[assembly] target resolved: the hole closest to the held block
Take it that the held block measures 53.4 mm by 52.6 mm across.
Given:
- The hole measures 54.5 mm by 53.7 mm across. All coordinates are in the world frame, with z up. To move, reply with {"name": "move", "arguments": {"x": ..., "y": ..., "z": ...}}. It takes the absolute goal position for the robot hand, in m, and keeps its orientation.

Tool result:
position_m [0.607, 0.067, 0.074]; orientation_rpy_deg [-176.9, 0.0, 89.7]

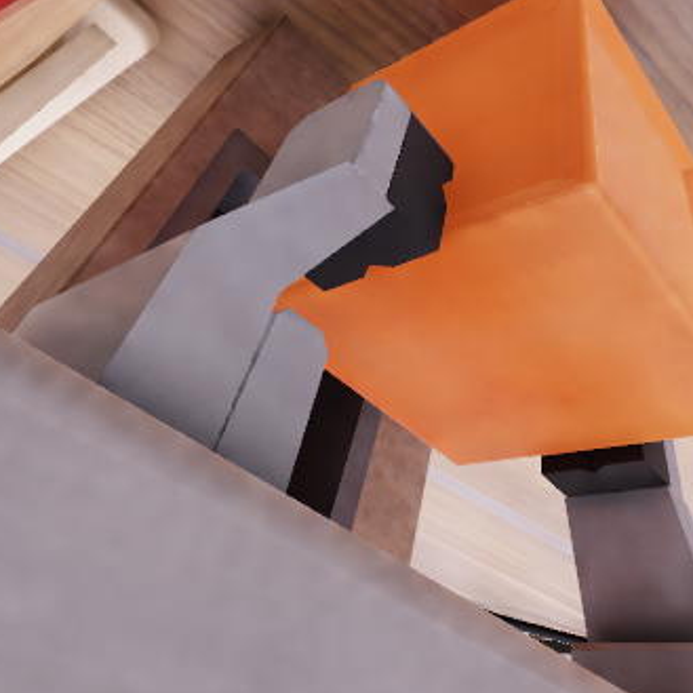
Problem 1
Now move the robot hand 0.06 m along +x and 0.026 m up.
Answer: {"name": "move", "arguments": {"x": 0.667, "y": 0.067, "z": 0.100}}
